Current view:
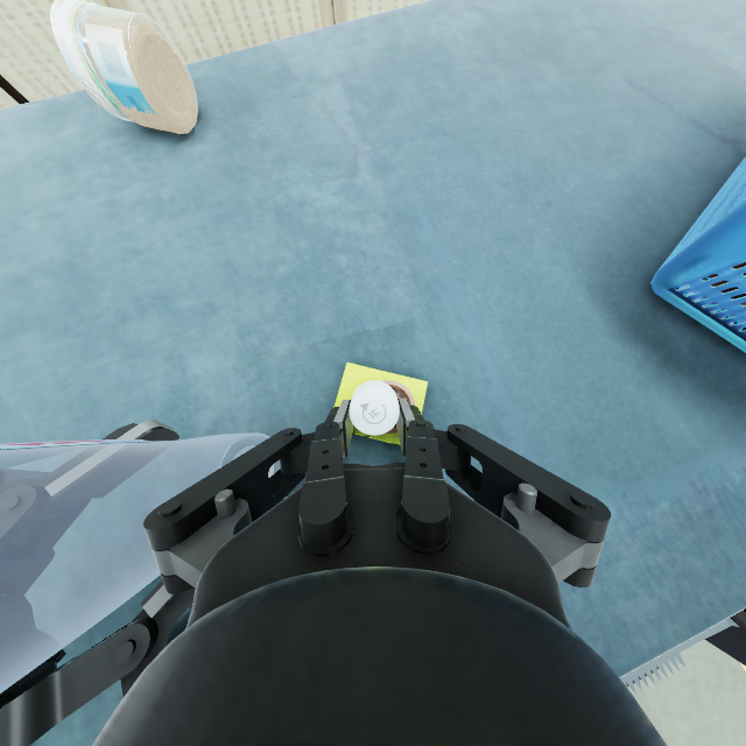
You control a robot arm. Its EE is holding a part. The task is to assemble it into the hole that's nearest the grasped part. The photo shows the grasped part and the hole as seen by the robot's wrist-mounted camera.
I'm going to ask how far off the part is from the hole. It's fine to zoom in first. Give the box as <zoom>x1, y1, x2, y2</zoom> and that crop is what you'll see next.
<zoom>330, 340, 450, 460</zoom>
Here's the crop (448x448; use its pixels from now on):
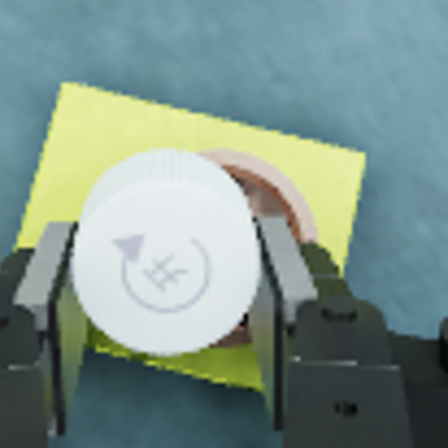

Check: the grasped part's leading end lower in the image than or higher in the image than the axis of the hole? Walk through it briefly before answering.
Bottom at (166, 231), hole at (220, 245)
Gap along the axis ≈ 11.6 mm
Pushed straight in, it lands at (166, 237)
Its miss has a component of 8.6 px toward the top of the picture
Scale that way ≈ 5.06 px/mm
Offset = 8.6 / 5.06 = 1.7 mm
So: Higher

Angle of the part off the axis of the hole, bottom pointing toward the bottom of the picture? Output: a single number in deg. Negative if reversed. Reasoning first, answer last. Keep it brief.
Bottom at (166, 231)
10 mm back along its center line: (166, 251)
If it were straight, that would be at (166, 225)
The difference has a component of 25.4 px toward the bottom of the picture
At about 5.79 px/mm, that's 25.4 / 5.79 = 4.4 mm
Its top leans asin(4.4 / 10) = 26° that way, so its bottom points toward the top of the picture
So: -26
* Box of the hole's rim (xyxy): [138, 164, 302, 330]
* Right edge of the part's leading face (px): (251, 231)
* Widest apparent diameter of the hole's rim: 167 px
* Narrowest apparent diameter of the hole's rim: 163 px
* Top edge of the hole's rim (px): (219, 164)
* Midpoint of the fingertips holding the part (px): (166, 280)
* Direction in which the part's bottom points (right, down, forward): [0.01, -0.22, 0.97]
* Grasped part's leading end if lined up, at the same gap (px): (224, 240)
